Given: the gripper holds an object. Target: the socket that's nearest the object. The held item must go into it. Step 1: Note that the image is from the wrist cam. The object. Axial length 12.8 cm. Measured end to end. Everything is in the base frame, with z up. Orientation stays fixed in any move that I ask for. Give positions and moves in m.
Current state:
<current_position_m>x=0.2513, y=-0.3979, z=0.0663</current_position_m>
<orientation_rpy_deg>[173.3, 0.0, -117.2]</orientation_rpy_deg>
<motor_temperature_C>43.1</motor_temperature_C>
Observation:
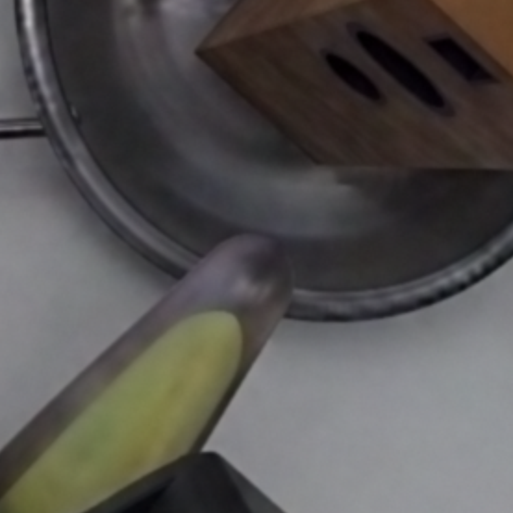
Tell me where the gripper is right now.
x=0.2513, y=-0.3979, z=0.0663
